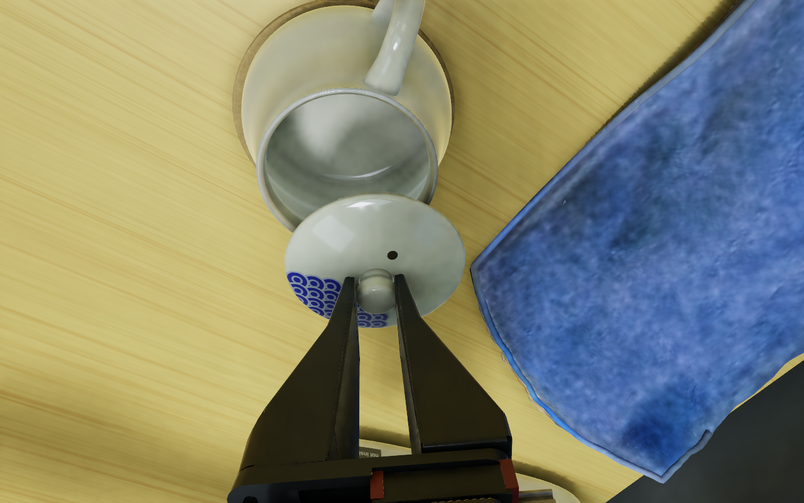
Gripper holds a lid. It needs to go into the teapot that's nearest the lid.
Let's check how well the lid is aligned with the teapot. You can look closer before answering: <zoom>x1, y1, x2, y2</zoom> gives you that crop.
<zoom>140, 0, 600, 460</zoom>
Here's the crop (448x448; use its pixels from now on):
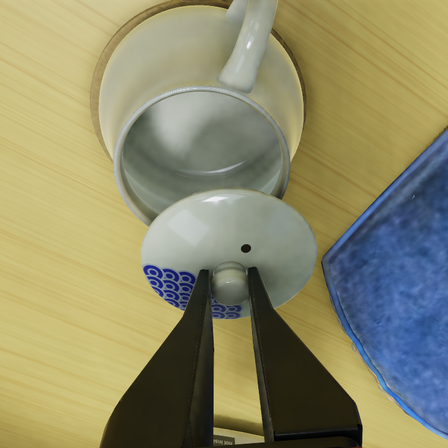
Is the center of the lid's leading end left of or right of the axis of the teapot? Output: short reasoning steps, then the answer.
Leading end at [228, 239], teapot at [203, 171]
Gap along the axis ≈ 3.7 mm
Pushed straight in, it lands at [228, 234]
Its miss has a component of 23.1 px right
Scale that way ≈ 2.74 px/mm
Offset = 23.1 / 2.74 = 8.4 mm
Final answer: Right
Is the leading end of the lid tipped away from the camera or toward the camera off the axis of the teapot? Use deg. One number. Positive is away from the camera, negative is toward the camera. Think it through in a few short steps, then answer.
If it were straight, the lid would be seen about 35° from end-on
It's seen about 41° from end-on
Its back end leans 41 - 35 = 6° away from the camera, so its leading end points toward the camera
Final answer: -6
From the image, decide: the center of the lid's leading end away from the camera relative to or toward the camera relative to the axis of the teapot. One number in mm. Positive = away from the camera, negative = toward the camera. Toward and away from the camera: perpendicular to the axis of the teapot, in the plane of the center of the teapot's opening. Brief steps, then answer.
Leading end at [228, 239], teapot at [203, 171]
Gap along the axis ≈ 3.7 mm
Pushed straight in, it lands at [228, 234]
Its miss has a component of 63.6 px away from the camera
Scale that way ≈ 2.34 px/mm
Offset = 63.6 / 2.34 = 27.2 mm
Final answer: 27.2
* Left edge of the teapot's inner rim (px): [118, 173]
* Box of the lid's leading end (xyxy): [159, 184, 297, 287]
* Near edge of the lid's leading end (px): [227, 183]
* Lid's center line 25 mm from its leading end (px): [230, 287]
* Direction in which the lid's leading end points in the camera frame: [-0.06, -0.66, 0.75]
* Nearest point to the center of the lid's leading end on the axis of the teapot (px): [203, 176]
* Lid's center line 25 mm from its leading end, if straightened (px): [231, 281]
